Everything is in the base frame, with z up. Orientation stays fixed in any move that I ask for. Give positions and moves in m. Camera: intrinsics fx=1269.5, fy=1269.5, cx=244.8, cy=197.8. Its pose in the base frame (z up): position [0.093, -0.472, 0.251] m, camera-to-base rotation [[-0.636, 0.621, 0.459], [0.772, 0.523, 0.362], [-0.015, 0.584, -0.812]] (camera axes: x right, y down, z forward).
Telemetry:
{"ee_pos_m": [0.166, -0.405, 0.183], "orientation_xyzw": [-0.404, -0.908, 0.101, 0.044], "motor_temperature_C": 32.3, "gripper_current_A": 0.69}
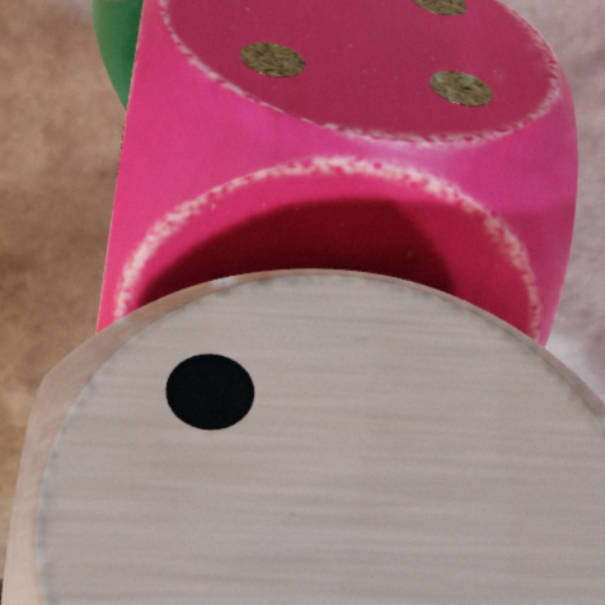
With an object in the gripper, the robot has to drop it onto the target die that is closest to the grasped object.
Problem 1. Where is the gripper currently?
[0.166, -0.405, 0.183]

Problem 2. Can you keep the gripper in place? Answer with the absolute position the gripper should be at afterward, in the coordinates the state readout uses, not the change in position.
[0.166, -0.405, 0.183]

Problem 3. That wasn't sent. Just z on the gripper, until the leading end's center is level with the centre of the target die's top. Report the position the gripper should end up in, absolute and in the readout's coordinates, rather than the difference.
[0.166, -0.405, 0.173]
